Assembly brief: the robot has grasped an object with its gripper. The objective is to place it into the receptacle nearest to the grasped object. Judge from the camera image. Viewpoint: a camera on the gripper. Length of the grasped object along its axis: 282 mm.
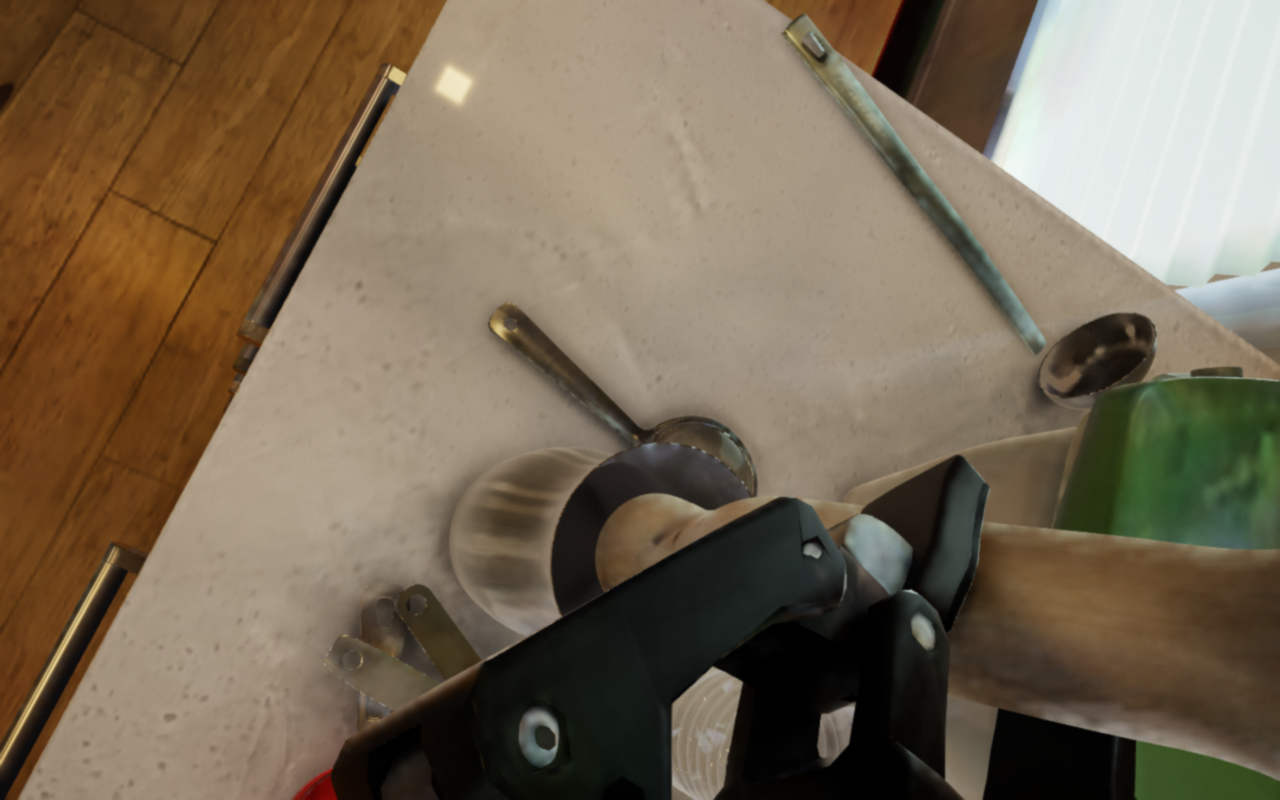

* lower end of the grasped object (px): (654, 556)
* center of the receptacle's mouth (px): (664, 560)
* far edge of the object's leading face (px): (712, 565)
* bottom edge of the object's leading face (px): (645, 620)
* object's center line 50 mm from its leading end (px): (707, 566)
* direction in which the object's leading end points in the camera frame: [-0.29, 0.09, 0.95]
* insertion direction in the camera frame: [-0.39, 0.08, 0.92]
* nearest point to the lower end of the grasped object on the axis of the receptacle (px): (667, 560)
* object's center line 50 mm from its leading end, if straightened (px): (723, 566)

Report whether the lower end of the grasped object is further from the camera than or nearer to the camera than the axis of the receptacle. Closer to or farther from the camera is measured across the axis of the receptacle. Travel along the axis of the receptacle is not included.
nearer

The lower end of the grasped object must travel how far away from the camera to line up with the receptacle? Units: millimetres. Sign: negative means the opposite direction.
5

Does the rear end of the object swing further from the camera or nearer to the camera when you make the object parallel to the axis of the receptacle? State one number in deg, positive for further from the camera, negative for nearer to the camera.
5.8

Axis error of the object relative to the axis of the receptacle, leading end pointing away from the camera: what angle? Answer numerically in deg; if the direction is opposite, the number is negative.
5.8
